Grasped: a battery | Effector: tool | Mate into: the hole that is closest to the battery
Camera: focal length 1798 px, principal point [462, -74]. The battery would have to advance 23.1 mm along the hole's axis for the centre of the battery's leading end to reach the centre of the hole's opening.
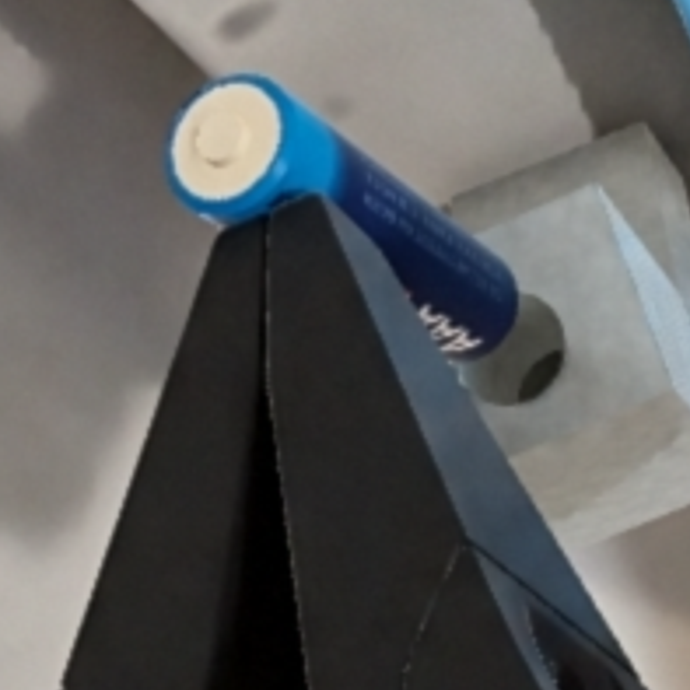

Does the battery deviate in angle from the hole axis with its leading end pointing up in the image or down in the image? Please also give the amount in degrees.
up, 1 deg
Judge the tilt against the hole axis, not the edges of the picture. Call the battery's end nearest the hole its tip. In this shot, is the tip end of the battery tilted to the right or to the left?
It's tilted to the right.
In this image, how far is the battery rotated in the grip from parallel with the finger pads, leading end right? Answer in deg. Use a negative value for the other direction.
0
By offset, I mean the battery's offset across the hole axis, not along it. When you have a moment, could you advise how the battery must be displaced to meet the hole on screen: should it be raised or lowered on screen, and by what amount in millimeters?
Raised, 2.4 mm
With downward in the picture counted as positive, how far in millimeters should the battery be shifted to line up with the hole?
-2.4 mm
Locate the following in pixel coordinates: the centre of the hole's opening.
[510, 348]
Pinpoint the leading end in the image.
[466, 306]
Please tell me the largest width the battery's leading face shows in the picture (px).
118 px
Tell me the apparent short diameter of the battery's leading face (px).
104 px
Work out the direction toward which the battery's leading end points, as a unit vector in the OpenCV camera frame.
[0.38, 0.43, 0.81]
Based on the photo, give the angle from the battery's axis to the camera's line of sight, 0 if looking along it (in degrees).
27 deg
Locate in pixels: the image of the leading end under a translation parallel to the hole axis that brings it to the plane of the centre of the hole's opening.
[535, 369]
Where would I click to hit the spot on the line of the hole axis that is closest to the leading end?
[438, 283]
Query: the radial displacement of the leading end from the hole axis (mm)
3.7 mm
